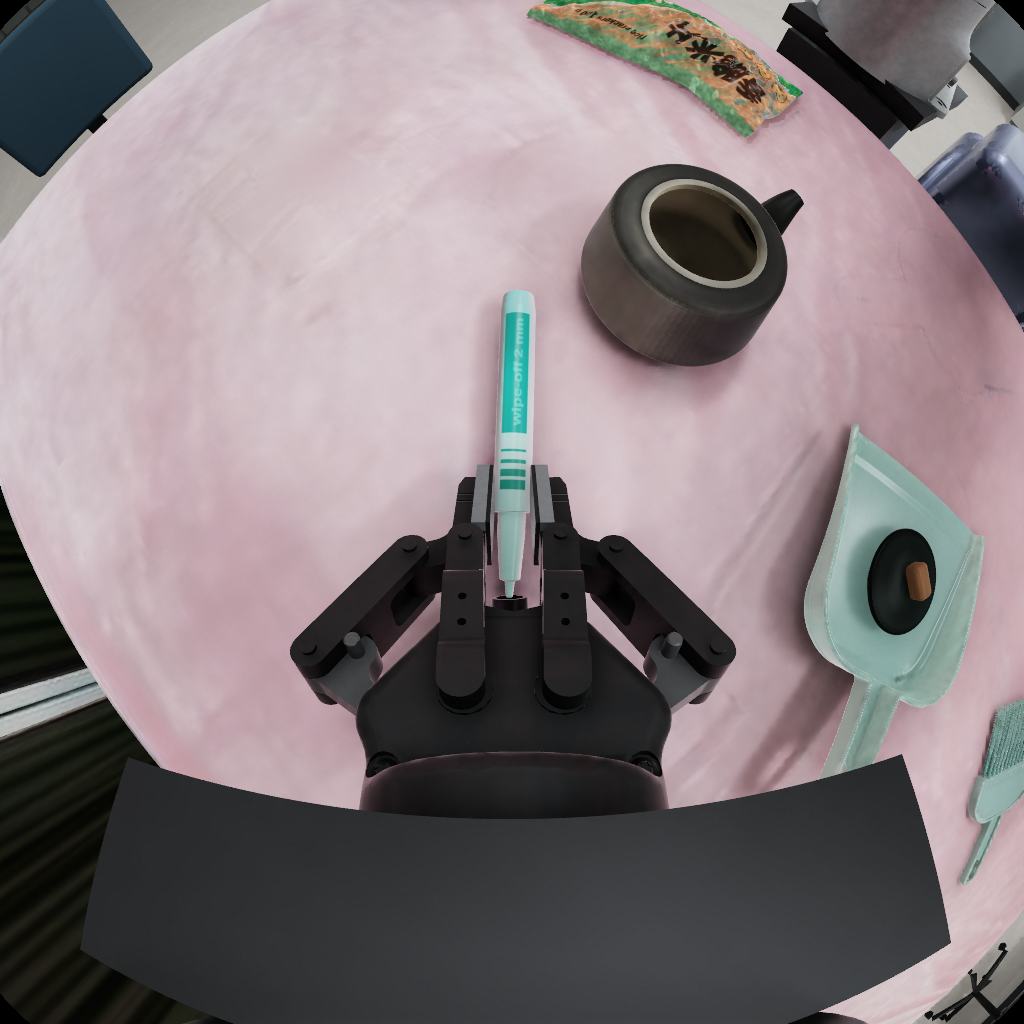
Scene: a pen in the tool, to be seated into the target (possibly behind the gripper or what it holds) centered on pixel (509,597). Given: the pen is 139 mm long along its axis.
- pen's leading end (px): (509, 597)
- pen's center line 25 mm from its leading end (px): (511, 539)
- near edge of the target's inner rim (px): (509, 599)
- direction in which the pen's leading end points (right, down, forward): [-0.03, 1.00, -0.05]
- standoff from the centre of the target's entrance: 0.9 mm
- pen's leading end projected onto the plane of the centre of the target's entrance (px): (509, 599)
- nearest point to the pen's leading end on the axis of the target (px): (509, 595)
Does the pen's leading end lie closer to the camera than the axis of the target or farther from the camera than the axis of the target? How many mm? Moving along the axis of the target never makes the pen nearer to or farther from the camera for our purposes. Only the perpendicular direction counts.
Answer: Can't tell exactly from this view: somewhere between 9.0 mm closer and 5.0 mm farther. A closer look or another angle would help.
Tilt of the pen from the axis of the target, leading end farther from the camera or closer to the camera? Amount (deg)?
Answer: 0.5° closer
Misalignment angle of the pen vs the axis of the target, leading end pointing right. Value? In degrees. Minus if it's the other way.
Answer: -4.0
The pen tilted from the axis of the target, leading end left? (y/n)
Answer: yes
